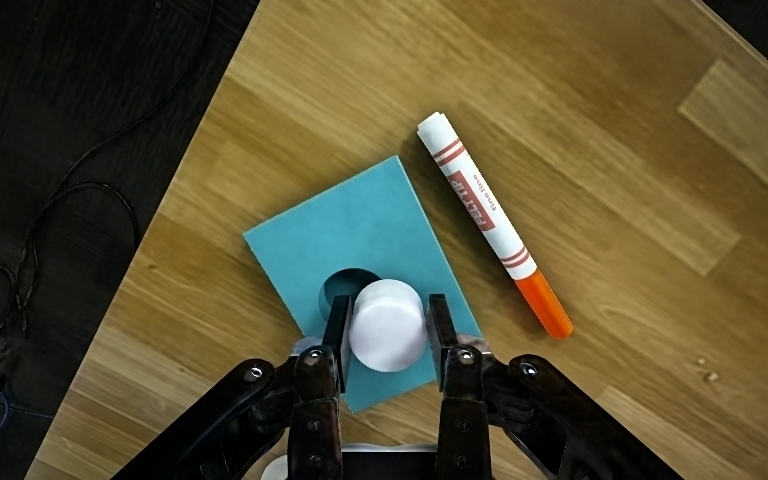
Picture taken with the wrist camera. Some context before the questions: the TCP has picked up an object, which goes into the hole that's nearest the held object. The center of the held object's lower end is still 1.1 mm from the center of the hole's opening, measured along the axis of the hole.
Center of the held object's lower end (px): (388, 311)
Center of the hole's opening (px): (354, 302)
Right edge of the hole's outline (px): (391, 306)
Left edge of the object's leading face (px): (354, 307)
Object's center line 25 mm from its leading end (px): (388, 338)
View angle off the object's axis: 26 deg
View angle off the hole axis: 26 deg
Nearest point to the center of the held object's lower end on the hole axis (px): (354, 303)
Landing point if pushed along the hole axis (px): (388, 310)
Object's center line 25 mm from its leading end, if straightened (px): (388, 338)
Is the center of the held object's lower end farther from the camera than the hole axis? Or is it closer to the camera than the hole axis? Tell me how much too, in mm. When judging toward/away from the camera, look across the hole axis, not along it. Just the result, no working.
Farther, 2.3 mm
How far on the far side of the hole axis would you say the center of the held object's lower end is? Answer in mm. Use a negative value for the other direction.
2.3
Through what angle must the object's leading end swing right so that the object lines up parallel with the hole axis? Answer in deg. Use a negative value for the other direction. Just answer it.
0
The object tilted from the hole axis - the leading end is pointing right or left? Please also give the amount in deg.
0 deg
